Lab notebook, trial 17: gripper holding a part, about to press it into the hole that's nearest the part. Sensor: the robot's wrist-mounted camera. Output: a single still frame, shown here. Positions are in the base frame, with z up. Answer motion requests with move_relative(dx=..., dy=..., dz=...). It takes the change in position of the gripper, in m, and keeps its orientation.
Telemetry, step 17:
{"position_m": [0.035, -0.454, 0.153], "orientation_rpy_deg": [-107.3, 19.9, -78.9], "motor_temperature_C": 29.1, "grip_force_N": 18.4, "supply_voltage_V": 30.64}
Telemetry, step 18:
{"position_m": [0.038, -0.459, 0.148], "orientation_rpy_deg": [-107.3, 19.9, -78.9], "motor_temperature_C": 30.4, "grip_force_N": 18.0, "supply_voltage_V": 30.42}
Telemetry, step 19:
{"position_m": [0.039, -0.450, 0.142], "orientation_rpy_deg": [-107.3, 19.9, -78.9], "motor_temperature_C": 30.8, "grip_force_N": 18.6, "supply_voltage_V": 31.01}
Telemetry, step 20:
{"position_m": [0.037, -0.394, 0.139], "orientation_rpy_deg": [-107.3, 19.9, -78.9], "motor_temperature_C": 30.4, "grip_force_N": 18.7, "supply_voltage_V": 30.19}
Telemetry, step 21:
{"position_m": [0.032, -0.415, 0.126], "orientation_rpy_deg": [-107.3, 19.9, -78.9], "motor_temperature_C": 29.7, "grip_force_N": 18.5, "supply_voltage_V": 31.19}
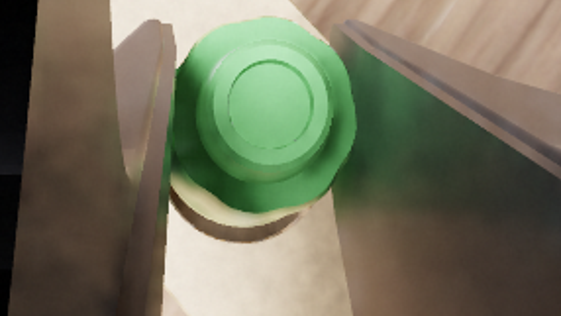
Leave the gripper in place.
move_relative(dx=0.000, dy=0.000, dz=0.000)
